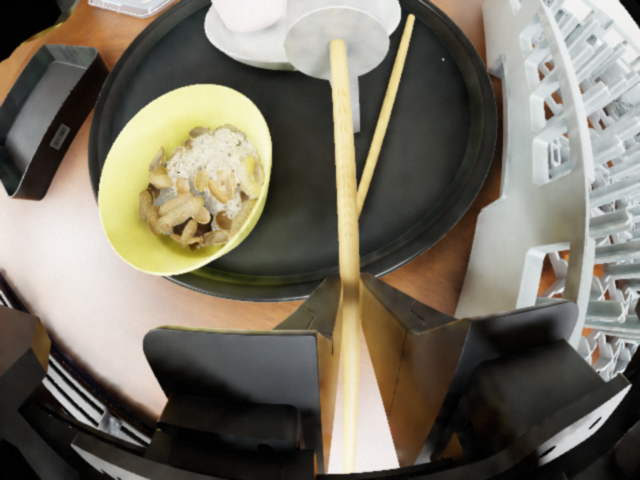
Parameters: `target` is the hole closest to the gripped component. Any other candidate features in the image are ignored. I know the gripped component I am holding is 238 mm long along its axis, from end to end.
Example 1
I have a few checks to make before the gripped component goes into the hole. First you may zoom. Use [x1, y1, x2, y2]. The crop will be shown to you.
[290, 0, 390, 100]
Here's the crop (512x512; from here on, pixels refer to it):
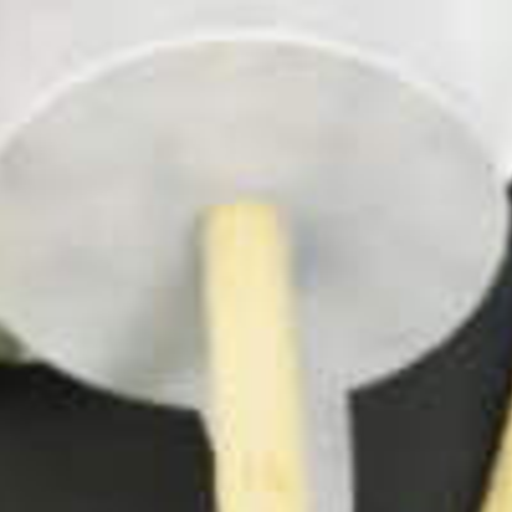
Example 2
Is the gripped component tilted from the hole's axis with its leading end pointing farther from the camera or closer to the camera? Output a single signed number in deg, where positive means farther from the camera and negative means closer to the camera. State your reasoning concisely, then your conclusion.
If it were straight, the gripped component would be seen about 41° from end-on
It's seen about 51° from end-on
Its tail end leans 51 - 41 = 10° farther from the camera, so its leading end points closer to the camera
Answer: -10
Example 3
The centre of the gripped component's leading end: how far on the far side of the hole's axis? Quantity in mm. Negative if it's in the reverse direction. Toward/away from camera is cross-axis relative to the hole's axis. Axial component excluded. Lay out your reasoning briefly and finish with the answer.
Leading end at [241, 218], hole at [239, 245]
Gap along the axis ≈ 0.5 mm
Pushed straight in, it lands at [241, 214]
Its miss has a component of 30.8 px closer to the camera
Scale that way ≈ 7.83 px/mm
Offset = 30.8 / 7.83 = 3.9 mm
Answer: -3.9
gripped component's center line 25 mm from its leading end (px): [259, 447]
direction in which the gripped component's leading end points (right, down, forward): [-0.04, -1.00, -0.04]
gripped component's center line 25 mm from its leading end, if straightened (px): [261, 417]
